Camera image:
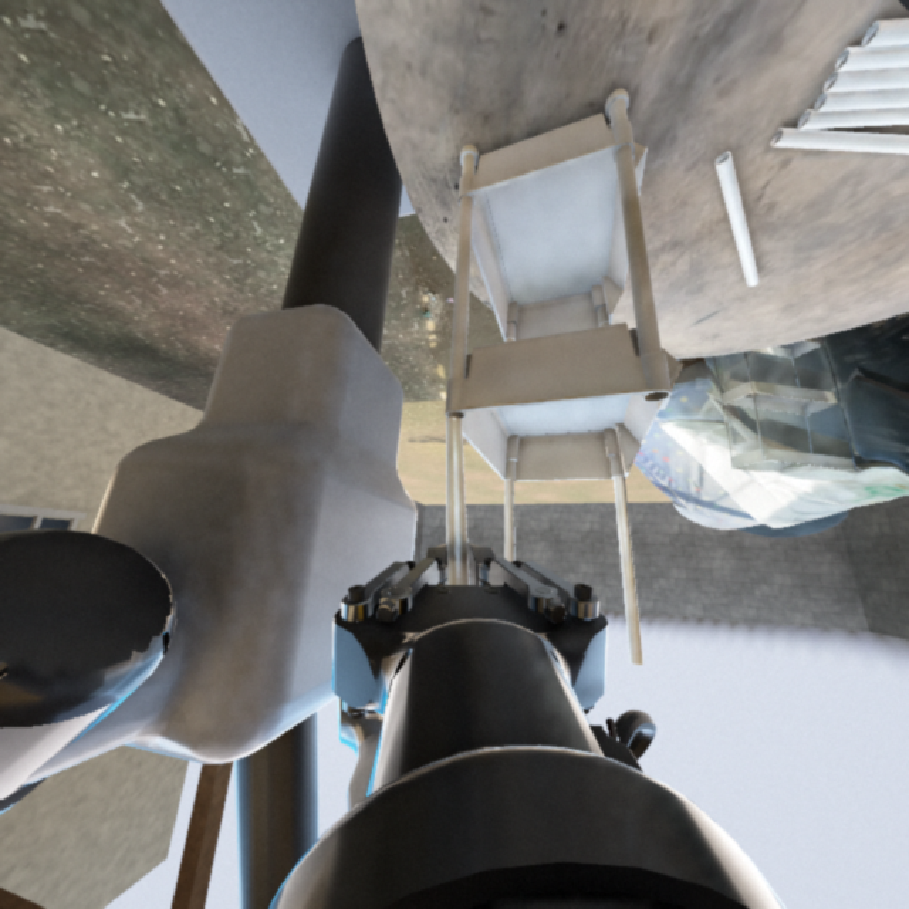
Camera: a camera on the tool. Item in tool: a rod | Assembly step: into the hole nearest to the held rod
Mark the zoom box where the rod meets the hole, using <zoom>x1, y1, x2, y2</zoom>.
<zoom>360, 400, 510, 550</zoom>
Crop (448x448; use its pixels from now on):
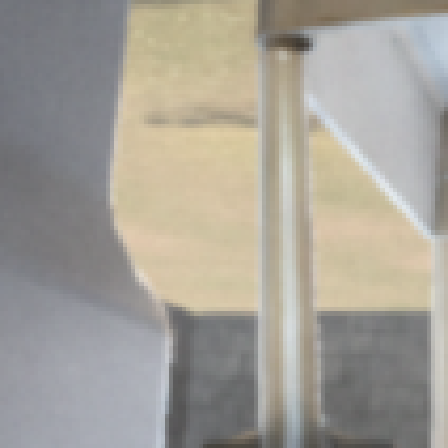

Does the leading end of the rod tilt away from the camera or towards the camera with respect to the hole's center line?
away

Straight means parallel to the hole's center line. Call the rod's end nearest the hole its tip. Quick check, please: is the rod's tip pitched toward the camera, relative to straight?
No

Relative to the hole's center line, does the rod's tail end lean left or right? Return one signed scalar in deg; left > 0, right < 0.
-3

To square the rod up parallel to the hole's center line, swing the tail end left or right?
left

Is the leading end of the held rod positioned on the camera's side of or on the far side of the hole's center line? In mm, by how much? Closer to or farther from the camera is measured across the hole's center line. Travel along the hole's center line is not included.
Unclear from this view: somewhere between 4.0 mm to the camera's side and 9.0 mm to the far side. A closer look or another angle would help.

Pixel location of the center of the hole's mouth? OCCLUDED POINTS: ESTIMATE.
[286, 44]

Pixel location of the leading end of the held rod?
[281, 63]

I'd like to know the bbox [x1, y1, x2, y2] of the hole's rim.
[260, 33, 312, 54]

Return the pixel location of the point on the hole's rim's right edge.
[312, 45]

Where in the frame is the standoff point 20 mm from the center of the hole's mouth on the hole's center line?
[283, 109]

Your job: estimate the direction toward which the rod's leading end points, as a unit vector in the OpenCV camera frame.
[-0.02, -0.80, 0.60]

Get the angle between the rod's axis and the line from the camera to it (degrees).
47

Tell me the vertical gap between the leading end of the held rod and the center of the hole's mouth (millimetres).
3.8

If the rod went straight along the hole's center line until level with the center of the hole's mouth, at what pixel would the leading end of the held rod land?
[282, 50]
